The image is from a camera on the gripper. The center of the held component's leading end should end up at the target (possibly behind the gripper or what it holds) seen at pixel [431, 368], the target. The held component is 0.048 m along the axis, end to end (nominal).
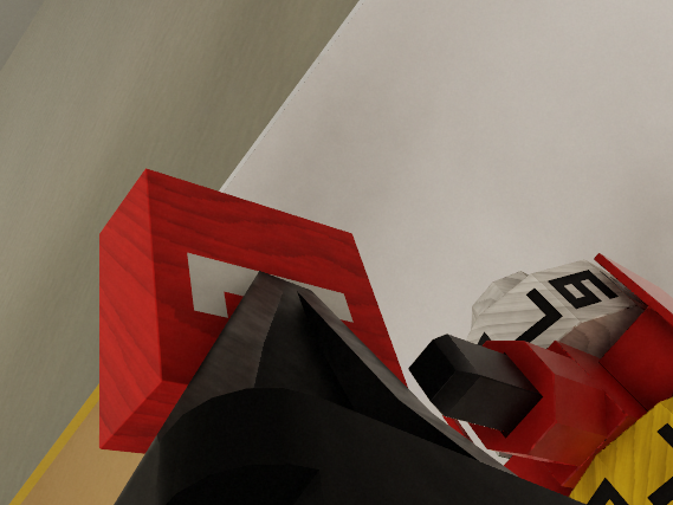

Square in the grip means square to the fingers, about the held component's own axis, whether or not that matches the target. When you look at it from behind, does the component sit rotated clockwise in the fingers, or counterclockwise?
clockwise
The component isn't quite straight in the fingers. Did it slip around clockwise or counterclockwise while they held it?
It slipped around clockwise, 12.3 degrees.
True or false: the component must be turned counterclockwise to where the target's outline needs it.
True
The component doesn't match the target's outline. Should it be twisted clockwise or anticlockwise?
anticlockwise
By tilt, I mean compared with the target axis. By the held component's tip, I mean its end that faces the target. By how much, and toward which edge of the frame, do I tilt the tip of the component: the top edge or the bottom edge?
3.4° toward the bottom edge
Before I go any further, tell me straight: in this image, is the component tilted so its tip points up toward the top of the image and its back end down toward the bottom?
Yes
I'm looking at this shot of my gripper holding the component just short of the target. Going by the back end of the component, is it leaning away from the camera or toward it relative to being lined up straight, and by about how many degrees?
Away from the camera, 6.5°
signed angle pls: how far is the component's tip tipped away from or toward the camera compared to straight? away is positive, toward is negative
-6.5°
